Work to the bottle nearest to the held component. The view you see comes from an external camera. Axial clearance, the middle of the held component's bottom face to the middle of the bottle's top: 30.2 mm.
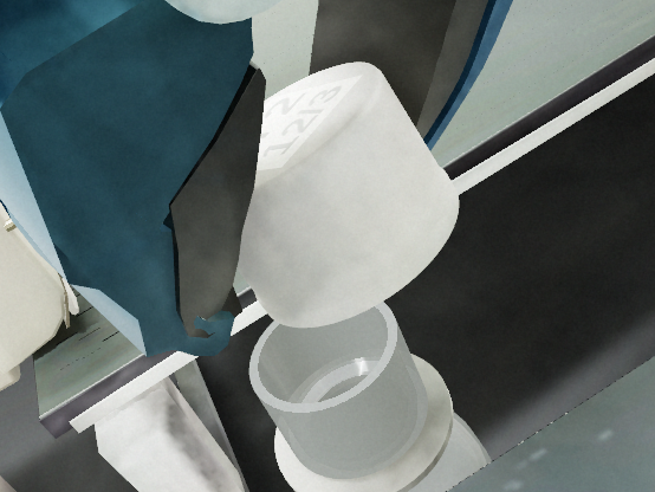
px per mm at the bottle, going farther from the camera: 3.1
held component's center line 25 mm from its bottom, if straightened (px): x=307, y=132
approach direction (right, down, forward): [0.36, 0.76, 0.54]
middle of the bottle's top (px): x=321, y=346
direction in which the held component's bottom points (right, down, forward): [0.52, 0.74, 0.42]
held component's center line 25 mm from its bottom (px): x=283, y=137

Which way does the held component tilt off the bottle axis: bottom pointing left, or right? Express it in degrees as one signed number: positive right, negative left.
9

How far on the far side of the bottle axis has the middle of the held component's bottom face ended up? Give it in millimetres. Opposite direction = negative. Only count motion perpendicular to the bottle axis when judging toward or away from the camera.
-12.0

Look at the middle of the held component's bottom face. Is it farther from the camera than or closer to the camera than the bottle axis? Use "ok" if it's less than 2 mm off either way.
closer

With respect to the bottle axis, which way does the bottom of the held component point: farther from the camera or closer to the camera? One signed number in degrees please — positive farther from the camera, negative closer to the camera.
-7

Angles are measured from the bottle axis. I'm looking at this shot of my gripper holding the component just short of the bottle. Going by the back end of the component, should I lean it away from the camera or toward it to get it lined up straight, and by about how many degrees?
Toward the camera, 7°
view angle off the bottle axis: 48°

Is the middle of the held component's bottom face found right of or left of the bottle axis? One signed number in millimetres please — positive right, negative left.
15.3
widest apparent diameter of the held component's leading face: 225 px
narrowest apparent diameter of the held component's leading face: 110 px
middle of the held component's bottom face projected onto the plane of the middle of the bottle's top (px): x=402, y=351
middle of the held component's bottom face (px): x=355, y=243
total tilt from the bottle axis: 12°
